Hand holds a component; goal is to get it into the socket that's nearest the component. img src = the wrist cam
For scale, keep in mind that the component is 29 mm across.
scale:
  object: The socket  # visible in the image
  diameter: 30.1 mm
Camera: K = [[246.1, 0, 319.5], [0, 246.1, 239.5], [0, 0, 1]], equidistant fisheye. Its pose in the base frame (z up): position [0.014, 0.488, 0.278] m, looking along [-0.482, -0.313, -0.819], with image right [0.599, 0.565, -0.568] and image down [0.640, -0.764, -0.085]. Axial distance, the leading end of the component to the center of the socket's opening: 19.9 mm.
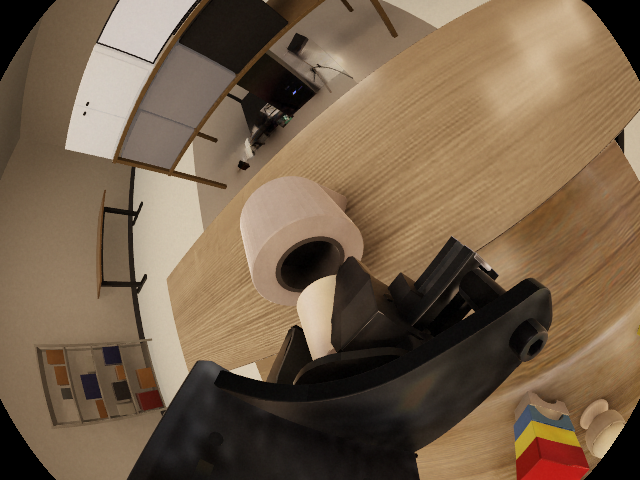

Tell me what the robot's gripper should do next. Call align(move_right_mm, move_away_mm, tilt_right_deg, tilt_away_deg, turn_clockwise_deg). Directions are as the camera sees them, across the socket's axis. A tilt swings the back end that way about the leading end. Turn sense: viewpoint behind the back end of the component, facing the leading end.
align(-0.1, -2.4, 3, 6, 0)

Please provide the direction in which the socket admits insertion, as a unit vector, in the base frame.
[-0.94, 0.00, -0.34]

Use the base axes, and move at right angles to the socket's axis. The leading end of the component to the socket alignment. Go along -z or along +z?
+z

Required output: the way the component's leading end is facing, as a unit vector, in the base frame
[-0.89, -0.01, -0.45]
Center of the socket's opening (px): (311, 266)
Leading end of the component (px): (329, 300)
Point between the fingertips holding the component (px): (339, 313)
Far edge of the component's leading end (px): (338, 317)
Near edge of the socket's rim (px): (300, 245)
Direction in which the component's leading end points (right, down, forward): [-0.28, -0.52, 0.81]
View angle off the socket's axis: 47°
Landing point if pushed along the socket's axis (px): (313, 269)
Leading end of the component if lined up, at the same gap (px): (327, 297)
